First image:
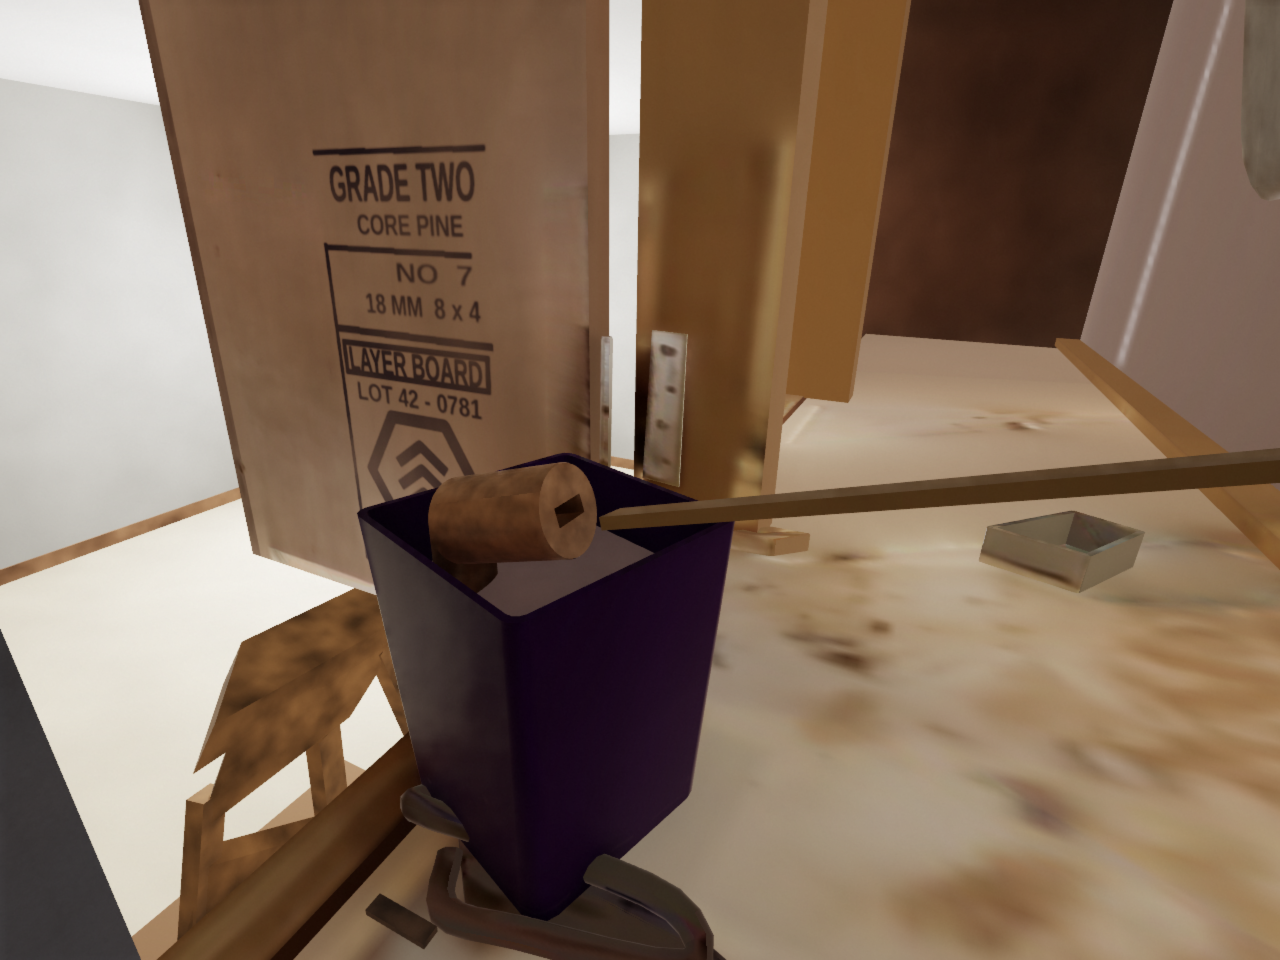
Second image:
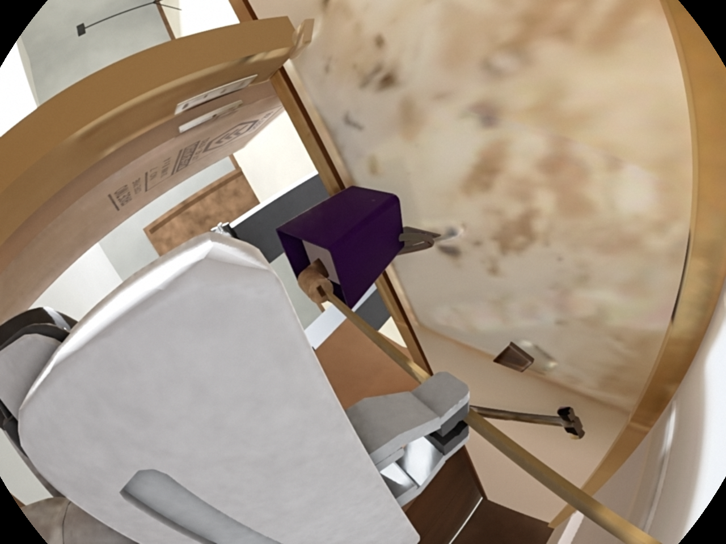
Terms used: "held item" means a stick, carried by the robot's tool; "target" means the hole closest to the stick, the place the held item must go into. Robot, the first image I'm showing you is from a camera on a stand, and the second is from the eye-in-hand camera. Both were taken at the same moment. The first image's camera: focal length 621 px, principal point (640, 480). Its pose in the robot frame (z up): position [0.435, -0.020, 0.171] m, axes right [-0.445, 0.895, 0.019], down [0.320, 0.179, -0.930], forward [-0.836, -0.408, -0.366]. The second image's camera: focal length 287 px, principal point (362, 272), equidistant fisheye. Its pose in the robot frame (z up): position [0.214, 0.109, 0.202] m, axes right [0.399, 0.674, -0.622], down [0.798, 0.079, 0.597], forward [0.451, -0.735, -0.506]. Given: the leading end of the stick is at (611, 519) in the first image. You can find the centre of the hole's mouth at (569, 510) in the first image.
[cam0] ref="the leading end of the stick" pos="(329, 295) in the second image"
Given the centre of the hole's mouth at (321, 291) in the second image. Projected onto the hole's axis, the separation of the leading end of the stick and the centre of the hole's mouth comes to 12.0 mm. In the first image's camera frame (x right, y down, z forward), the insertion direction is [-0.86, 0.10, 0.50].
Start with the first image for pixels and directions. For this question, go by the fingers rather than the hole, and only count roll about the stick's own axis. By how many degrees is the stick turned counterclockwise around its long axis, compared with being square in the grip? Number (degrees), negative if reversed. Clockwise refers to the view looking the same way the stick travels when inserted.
1
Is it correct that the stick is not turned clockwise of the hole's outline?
No
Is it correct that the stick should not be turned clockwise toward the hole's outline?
Yes
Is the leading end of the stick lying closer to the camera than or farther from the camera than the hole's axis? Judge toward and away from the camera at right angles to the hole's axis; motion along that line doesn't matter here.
closer
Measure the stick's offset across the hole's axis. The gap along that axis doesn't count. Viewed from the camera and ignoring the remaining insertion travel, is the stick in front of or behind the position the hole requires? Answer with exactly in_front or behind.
in_front
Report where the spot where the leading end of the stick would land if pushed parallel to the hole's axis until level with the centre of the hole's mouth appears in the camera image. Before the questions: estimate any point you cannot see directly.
(568, 522)
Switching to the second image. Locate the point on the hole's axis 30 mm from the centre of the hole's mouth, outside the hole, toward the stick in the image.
(334, 303)
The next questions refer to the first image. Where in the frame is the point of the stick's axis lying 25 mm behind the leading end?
(713, 510)
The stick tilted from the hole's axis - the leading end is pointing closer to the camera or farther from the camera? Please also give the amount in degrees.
1° farther
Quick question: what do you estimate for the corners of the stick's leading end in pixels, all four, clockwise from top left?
(599, 517), (620, 508), (622, 520), (601, 530)
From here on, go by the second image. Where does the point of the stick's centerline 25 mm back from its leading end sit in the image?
(341, 307)
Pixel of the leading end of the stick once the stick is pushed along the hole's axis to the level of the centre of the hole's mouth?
(324, 291)
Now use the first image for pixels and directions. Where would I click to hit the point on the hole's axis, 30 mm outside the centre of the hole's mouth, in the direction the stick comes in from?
(684, 499)
